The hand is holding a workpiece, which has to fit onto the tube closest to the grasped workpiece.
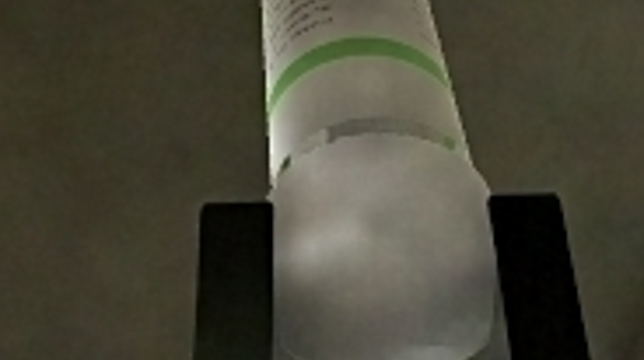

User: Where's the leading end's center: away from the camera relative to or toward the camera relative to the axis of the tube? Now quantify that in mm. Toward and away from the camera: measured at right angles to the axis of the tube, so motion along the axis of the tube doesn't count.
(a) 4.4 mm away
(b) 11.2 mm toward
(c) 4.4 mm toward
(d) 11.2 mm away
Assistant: c

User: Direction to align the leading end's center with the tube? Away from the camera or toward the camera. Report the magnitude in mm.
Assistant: Away, 4.4 mm

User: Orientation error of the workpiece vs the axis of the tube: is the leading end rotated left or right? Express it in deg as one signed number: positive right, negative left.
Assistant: 2

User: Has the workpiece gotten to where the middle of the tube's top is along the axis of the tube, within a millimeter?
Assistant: No

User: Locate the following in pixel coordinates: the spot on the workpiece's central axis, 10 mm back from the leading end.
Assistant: [385, 286]

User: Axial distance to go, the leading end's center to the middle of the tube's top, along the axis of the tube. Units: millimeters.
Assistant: 9.2 mm

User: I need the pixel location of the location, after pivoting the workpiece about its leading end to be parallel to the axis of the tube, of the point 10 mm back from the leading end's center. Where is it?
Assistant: [388, 286]

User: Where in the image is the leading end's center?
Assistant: [378, 220]

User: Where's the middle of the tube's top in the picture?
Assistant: [374, 194]
